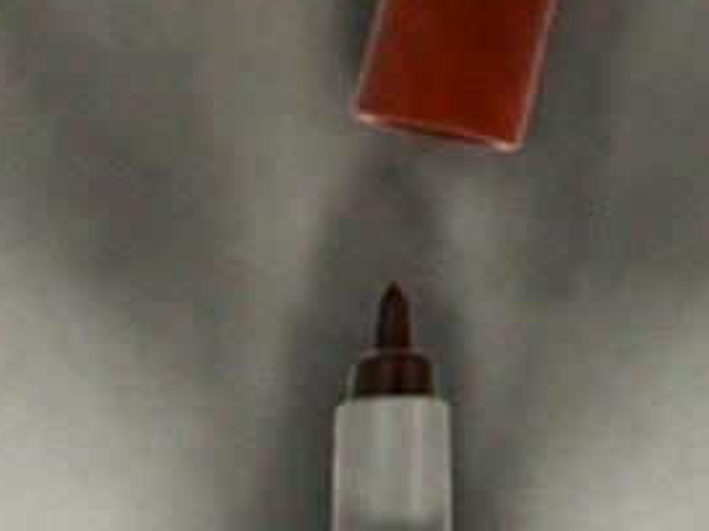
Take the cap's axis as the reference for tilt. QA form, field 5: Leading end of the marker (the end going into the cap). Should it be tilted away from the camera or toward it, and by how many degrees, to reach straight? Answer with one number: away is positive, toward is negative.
-16°

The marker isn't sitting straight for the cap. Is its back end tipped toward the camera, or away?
Toward

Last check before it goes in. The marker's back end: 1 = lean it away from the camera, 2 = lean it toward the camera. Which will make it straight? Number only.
1

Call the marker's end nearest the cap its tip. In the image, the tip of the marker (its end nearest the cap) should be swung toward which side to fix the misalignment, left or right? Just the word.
right

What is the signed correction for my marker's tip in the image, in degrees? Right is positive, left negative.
14°

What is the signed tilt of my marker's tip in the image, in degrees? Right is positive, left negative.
-14°
